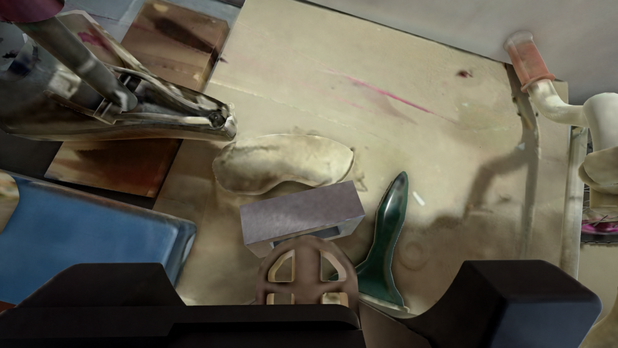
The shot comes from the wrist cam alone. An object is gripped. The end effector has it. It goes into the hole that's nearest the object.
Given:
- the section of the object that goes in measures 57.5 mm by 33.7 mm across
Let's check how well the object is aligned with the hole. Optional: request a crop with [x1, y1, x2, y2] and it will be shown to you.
[200, 130, 410, 340]
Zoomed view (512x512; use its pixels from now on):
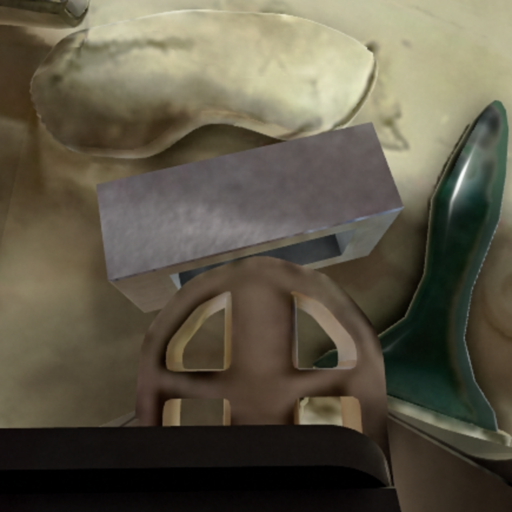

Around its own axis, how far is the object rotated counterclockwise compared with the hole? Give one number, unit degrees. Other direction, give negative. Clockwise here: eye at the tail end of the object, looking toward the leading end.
1

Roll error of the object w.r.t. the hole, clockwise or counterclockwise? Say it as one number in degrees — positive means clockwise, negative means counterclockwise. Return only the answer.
-1

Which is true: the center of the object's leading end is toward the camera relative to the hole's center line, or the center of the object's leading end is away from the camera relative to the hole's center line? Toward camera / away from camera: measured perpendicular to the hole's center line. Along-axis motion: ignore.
Toward

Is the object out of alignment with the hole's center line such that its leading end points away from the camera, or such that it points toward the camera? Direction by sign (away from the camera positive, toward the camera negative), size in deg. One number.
-3

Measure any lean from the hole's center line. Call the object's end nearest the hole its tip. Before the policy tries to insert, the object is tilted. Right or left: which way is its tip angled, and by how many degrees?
Right, 14 degrees

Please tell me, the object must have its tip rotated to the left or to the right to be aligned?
To the left.

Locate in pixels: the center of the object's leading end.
(260,266)

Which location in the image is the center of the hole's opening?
(264,264)

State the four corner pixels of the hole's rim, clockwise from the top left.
(169,275), (357,228), (341,255), (182,296)

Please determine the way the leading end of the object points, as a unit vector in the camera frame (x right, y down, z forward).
[-0.01, -0.91, 0.41]

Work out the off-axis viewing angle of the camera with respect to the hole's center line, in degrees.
78

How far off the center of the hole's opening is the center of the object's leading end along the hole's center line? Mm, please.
7.5 mm

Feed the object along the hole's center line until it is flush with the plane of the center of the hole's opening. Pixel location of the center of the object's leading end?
(253,240)
